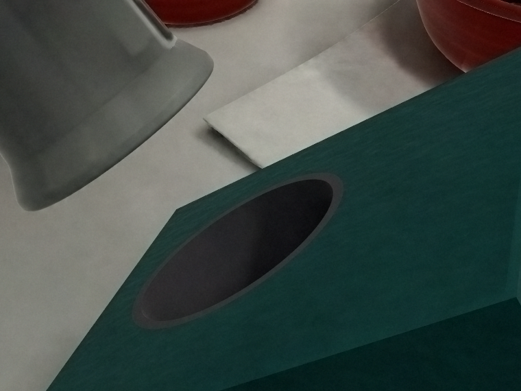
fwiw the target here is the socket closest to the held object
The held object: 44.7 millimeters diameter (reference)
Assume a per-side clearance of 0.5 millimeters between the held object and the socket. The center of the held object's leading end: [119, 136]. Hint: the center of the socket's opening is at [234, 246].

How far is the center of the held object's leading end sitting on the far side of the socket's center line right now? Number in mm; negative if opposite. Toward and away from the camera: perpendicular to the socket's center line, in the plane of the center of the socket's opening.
-2.1

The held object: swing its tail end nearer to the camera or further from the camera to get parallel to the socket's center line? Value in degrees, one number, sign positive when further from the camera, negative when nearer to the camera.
0

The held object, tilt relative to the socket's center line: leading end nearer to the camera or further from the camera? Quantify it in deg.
0°

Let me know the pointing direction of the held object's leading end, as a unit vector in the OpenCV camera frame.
[0.57, 0.72, 0.40]

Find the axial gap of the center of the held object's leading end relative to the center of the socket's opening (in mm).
31.2

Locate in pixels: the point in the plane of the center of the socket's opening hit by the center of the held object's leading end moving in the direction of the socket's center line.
[211, 267]
